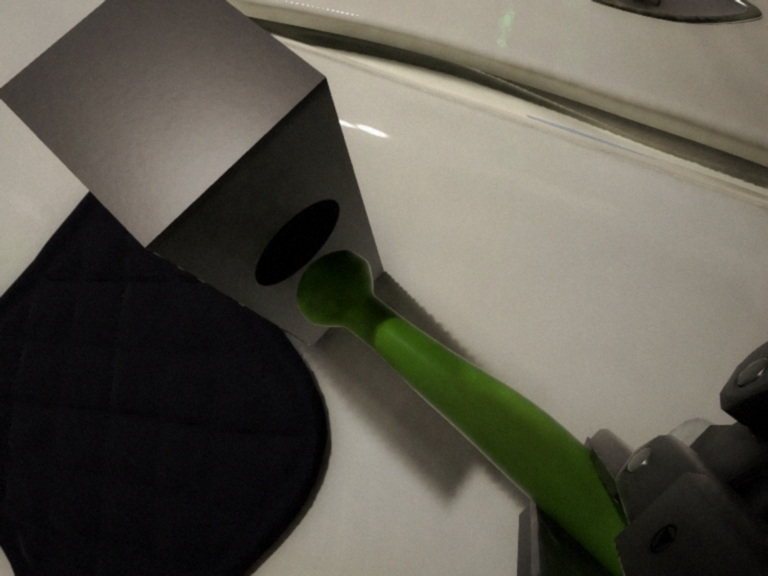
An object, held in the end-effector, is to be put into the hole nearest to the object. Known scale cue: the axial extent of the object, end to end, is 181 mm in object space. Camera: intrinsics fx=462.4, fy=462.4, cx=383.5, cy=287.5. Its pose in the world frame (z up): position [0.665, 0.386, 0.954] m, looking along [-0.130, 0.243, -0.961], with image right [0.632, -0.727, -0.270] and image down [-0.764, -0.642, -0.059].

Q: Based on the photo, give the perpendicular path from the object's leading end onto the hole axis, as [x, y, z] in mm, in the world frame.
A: [4.1, 0.0, 8.8]
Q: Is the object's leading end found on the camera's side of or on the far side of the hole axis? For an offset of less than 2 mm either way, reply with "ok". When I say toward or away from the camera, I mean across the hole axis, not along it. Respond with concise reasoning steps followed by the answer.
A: Leading end at [310, 266], hole at [299, 243]
Gap along the axis ≈ 2.0 mm
Pushed straight in, it lands at [305, 261]
Its miss has a component of 16.3 px away from the camera
Scale that way ≈ 1.72 px/mm
Offset = 16.3 / 1.72 = 9.5 mm
So: far side
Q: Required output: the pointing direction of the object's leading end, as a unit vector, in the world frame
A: [0.01, 1.00, 0.06]
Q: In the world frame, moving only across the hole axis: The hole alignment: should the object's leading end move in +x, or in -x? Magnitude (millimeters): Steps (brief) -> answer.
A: Move down in the image ≈ -2.3 mm, along [-0.98, 0.00, 0.20]
Move away from the camera ≈ -9.4 mm, along [-0.20, 0.00, -0.98]
x: -2.3 × -0.98 + -9.4 × -0.2 = 4.1 mm
So: +x, 4.1 mm
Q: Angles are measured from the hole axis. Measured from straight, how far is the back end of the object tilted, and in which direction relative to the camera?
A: 3°, away from the camera
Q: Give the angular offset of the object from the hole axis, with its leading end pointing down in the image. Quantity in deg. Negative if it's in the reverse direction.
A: 0
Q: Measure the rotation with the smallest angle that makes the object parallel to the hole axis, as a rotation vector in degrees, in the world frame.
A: [-3, 0, 1]
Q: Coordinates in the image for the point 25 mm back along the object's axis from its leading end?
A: [382, 332]
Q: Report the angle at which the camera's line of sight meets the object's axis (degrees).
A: 71°
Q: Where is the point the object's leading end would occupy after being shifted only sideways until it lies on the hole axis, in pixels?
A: [305, 248]
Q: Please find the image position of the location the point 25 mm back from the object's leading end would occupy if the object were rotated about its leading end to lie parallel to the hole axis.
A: [382, 332]
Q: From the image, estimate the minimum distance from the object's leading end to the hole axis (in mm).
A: 9.7 mm
